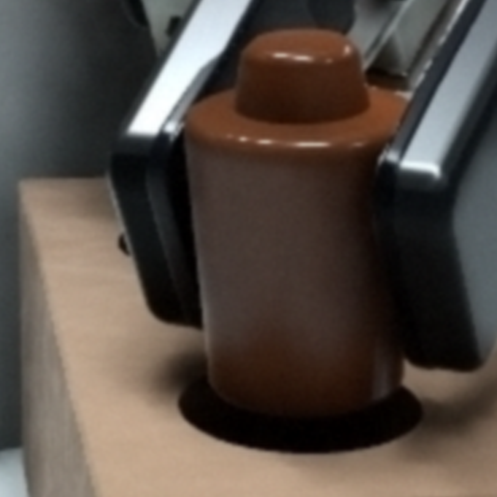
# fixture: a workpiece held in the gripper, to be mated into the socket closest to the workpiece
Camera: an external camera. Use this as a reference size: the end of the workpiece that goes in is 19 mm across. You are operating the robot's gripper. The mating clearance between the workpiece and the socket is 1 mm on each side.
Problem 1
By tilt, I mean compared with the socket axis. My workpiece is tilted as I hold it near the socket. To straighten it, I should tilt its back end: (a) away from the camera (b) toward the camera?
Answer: a

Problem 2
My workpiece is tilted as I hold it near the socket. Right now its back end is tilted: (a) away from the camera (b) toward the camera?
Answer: b

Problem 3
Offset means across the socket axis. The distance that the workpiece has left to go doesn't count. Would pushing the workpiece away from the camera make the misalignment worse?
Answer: Yes

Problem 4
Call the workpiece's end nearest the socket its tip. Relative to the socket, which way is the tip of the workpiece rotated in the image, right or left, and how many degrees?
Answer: Right, 3 degrees

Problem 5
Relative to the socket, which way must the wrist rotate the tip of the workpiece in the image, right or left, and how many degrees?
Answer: Left, 3 degrees
